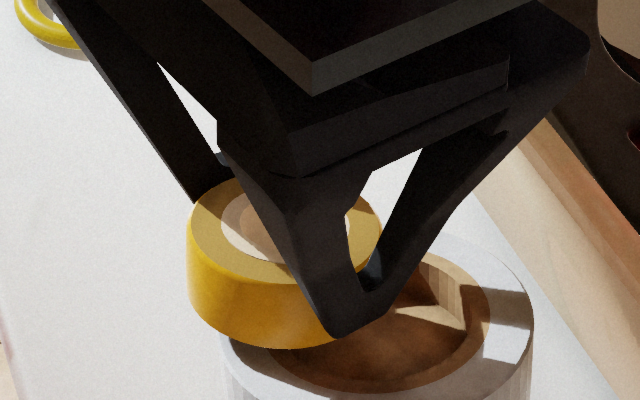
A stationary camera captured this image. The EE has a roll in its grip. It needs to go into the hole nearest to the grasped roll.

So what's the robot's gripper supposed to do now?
Tilt the roll's rear end 7° left, pivoting on its leading end. Shift the roll 20.3 mm right and 5.1 mm toward the camera. Then guide it straight in.

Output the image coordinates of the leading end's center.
[281, 288]

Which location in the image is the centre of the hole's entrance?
[373, 313]

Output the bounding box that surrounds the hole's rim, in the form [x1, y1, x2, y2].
[276, 254, 472, 380]

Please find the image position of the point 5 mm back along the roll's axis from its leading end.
[282, 271]

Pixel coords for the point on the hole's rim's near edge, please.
[381, 380]

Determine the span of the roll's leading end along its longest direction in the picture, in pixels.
190 px

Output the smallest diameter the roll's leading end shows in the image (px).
122 px

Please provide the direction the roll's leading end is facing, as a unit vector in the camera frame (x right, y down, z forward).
[-0.06, 0.81, 0.58]

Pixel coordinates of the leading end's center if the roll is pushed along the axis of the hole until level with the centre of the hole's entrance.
[283, 305]
